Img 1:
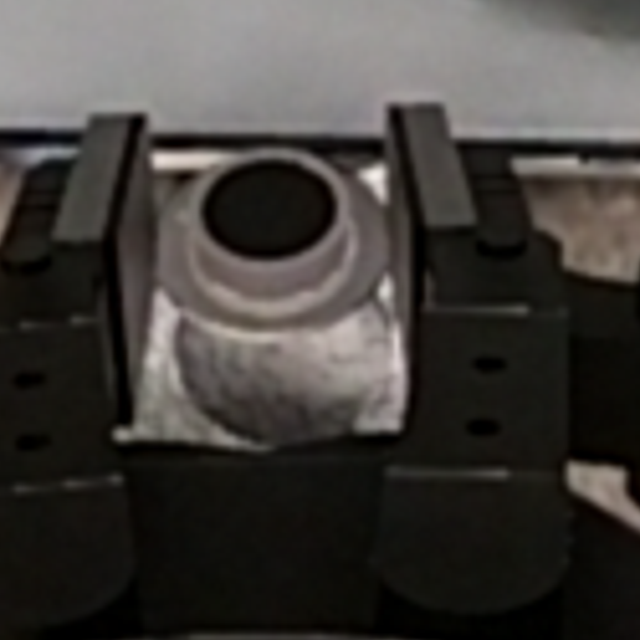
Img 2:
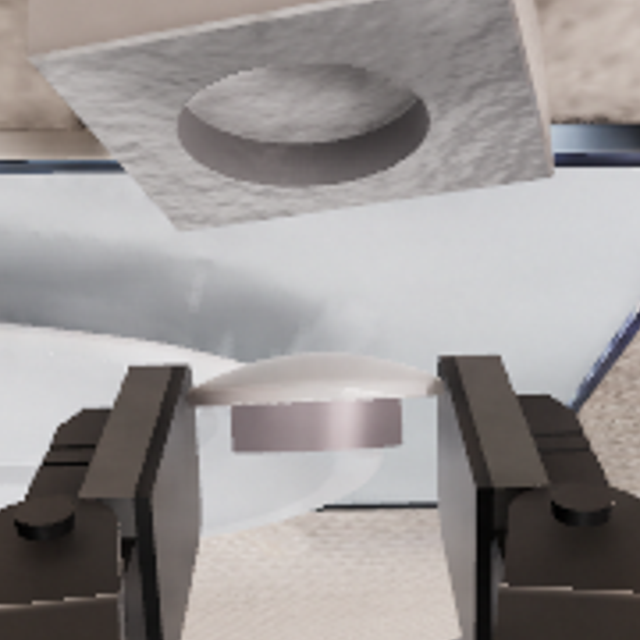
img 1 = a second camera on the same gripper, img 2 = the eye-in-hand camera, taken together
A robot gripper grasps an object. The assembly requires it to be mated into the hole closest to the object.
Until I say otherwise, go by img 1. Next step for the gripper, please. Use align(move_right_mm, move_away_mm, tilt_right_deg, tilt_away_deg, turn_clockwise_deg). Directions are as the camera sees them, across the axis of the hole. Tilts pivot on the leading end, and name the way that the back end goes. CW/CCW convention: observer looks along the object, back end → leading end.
align(0.4, 0.6, 0, -17, 0)
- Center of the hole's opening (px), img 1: [283, 342]
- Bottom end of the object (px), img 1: [273, 266]
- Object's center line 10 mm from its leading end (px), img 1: [269, 212]
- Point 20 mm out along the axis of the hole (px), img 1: [278, 288]
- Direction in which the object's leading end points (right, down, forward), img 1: [0.02, 0.69, 0.72]
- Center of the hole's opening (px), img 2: [303, 130]
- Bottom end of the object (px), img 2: [313, 353]
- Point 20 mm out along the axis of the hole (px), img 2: [308, 284]
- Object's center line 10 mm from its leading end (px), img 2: [317, 441]
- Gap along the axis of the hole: 29 mm
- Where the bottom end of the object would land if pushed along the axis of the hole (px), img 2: [305, 127]
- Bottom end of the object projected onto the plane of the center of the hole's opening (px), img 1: [281, 347]
